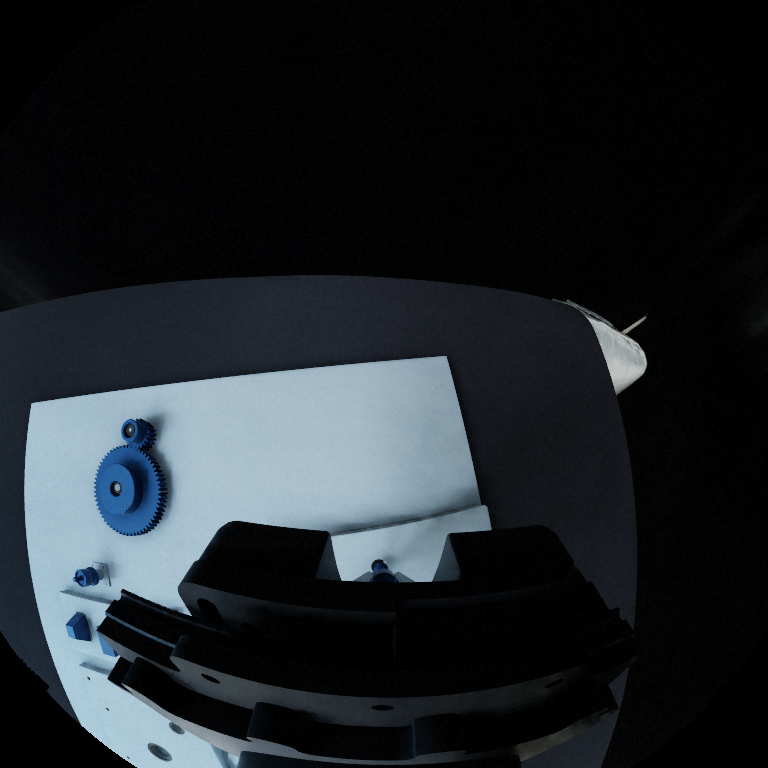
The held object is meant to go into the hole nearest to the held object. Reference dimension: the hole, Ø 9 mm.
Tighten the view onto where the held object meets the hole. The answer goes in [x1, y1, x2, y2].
[330, 520, 430, 620]
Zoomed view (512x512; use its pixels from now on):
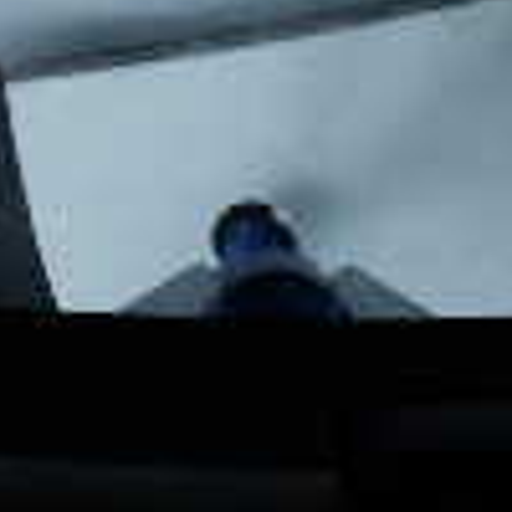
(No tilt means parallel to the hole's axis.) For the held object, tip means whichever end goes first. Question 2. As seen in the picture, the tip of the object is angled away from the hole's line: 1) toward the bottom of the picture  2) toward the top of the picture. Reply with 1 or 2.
2
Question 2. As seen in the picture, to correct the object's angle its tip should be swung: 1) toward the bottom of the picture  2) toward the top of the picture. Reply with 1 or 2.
1
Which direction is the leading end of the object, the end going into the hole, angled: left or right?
right
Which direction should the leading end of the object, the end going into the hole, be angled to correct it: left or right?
left
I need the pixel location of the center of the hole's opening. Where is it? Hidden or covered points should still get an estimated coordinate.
[252, 238]
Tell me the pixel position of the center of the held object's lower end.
[260, 248]
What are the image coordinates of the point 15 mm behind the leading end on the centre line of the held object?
[268, 288]
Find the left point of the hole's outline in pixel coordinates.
[212, 239]
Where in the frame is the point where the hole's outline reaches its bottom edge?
[252, 275]
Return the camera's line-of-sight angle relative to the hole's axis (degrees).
14
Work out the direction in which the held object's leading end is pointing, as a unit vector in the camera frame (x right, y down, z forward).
[-0.06, 0.29, 0.95]
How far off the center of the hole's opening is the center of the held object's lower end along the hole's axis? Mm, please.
Can't tell exactly when looking along the axis: about 0 to 9 mm. A look from the side would settle it.
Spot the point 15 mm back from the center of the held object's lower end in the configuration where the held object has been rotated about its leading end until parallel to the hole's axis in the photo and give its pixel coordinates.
[282, 277]
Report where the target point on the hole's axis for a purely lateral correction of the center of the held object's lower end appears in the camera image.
[259, 247]
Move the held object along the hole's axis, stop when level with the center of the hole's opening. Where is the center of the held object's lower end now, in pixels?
[253, 239]
